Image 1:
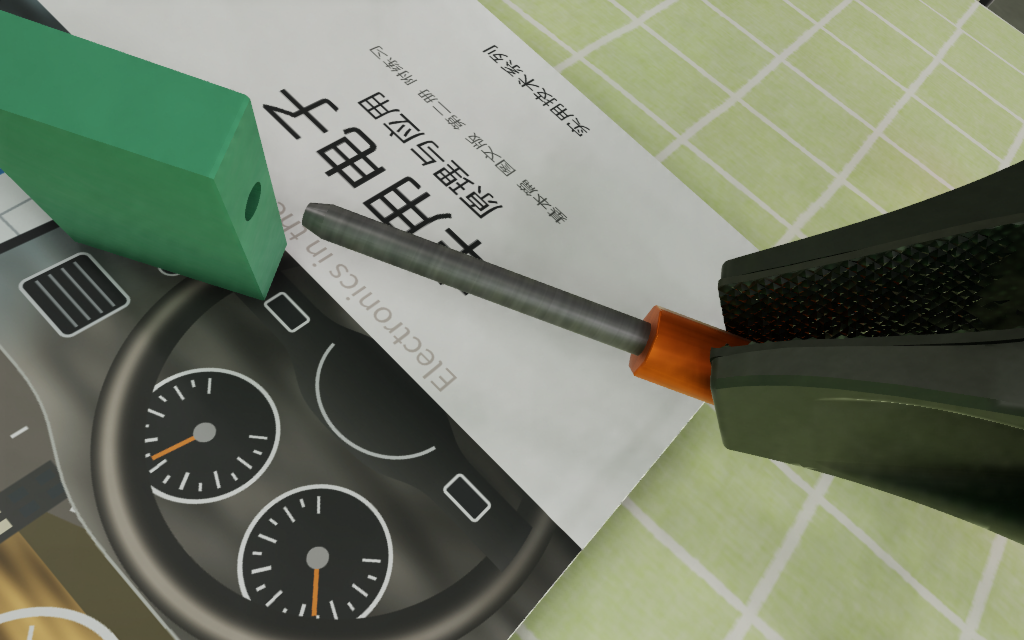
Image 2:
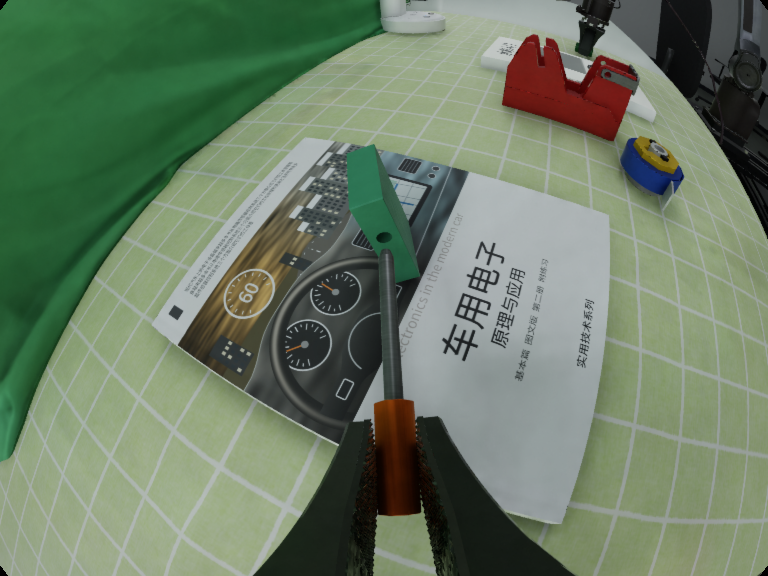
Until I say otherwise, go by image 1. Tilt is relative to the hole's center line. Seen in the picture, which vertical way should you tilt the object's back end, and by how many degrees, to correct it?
Up, 2.3°

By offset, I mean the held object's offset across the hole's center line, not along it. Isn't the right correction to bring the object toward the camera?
No

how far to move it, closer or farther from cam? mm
farther, 2 mm

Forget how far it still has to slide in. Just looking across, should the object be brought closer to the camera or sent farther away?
farther away

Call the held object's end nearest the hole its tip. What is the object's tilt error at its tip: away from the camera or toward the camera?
The tip is off by 3.0° away from the camera.

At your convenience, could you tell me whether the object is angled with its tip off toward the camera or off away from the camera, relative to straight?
Away

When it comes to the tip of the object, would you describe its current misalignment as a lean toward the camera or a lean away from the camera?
Away

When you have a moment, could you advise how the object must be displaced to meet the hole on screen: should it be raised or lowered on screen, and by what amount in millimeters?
Lowered, 1 mm

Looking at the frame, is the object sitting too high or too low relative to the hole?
Too high
